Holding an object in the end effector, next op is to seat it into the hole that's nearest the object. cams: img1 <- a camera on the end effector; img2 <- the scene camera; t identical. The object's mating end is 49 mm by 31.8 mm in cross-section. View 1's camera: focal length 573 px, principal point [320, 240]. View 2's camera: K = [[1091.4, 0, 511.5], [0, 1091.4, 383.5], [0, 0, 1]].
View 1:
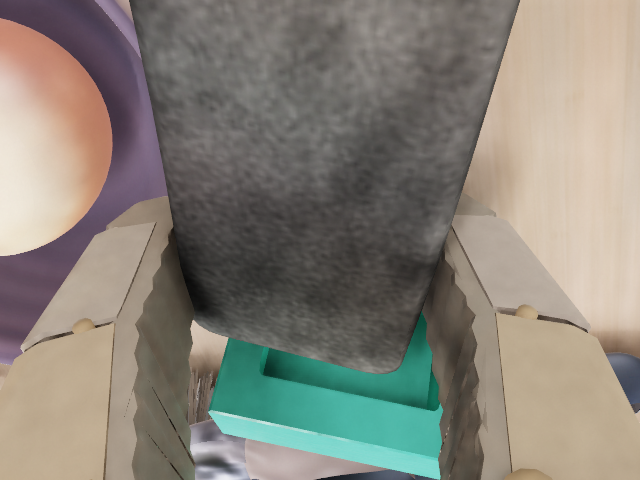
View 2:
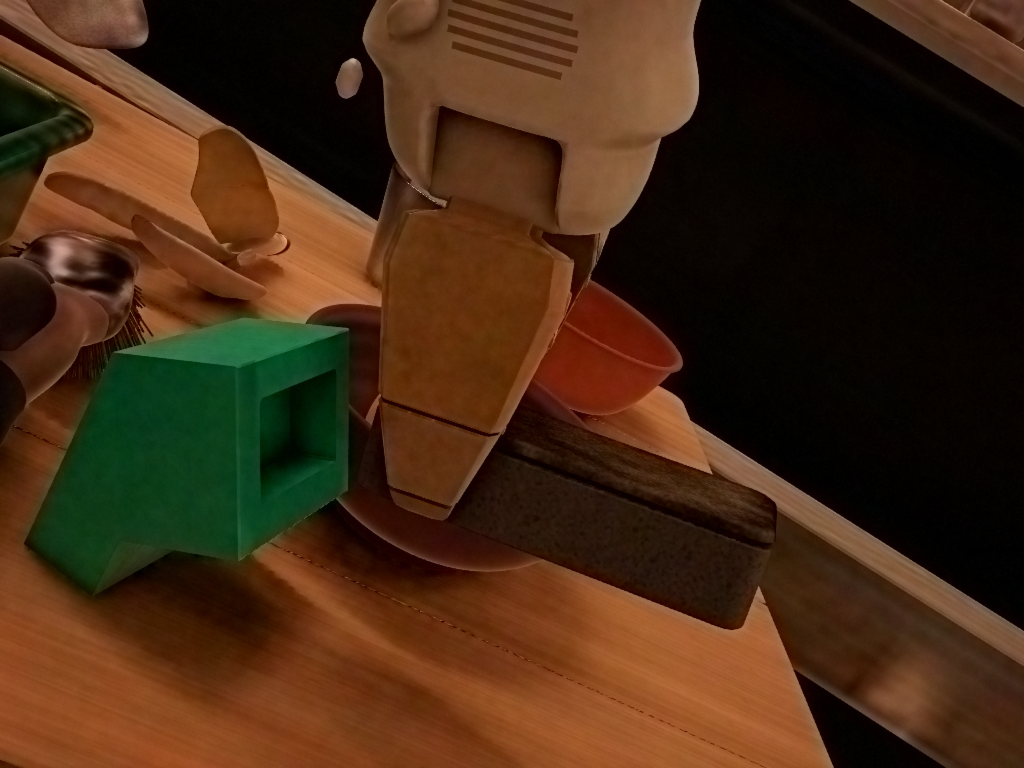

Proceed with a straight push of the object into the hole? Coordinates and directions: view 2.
Not yet. Swing the object's rear end 13° up in the image and 7° toward the camera, pivoting on its leading end. Turn it 4° counterclockwise, as seen from its rear end. Move the object 6.4 mm down in the image and 13.5 mm toward the camera. Then guide it straight in.
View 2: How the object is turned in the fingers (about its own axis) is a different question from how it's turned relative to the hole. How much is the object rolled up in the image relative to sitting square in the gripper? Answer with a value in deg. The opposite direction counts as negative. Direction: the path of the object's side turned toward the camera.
16
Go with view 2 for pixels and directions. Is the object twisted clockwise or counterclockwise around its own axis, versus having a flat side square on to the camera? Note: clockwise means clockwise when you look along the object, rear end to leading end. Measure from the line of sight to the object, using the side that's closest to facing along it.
Counterclockwise
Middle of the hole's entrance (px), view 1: [357, 334]
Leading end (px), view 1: [308, 302]
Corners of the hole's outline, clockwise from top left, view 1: [283, 264], [451, 298], [439, 412], [257, 374]
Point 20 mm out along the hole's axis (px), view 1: [367, 312]
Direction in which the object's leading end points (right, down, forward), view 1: [-0.05, 0.65, 0.76]
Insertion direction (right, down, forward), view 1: [-0.06, 0.44, 0.90]
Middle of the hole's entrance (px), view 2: [300, 432]
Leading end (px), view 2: [389, 424]
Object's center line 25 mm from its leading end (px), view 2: [458, 450]
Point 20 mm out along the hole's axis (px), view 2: [356, 440]
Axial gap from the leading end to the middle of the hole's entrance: 24.7 mm
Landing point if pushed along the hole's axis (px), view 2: [322, 415]
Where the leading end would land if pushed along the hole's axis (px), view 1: [305, 331]
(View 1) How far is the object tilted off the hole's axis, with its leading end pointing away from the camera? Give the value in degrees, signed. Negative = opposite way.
-14
